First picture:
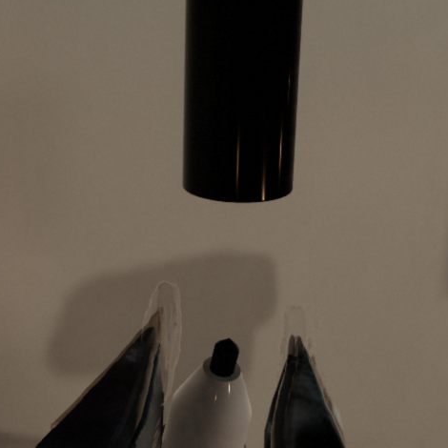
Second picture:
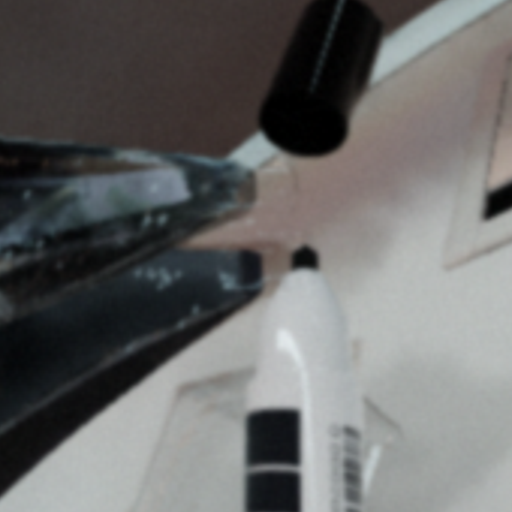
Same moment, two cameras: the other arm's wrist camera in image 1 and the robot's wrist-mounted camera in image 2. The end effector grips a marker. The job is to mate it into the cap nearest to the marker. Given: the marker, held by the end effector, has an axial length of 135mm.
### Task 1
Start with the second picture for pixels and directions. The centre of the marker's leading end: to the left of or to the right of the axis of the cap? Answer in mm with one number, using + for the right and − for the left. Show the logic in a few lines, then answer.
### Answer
Leading end at (305, 244), cap at (302, 125)
Gap along the axis ≈ 25.8 mm
Pushed straight in, it lands at (339, 131)
Its miss has a component of 36.8 px to the right
Scale that way ≈ 6.13 px/mm
Offset = 36.8 / 6.13 = 6.0 mm
Final answer: +6.0

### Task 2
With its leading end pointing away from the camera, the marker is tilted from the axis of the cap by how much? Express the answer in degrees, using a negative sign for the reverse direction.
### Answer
-7

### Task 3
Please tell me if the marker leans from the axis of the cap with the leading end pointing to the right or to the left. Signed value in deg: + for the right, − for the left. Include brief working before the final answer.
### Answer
Leading end at (305, 244)
30 mm back along its center line: (304, 438)
If it were straight, that would be at (256, 418)
The difference has a component of 52.8 px to the right
At about 7.67 px/mm, that's 52.8 / 7.67 = 6.9 mm
Its rear end leans asin(6.9 / 30) = 13° that way, so its leading end points to the left
Final answer: -13

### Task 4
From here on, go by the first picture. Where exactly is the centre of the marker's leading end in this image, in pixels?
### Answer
(229, 338)

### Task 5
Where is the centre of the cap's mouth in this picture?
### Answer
(237, 187)

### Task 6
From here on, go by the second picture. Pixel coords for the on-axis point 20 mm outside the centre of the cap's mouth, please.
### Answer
(273, 209)

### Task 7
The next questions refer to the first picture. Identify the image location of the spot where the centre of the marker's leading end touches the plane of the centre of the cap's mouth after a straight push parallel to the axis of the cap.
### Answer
(235, 175)
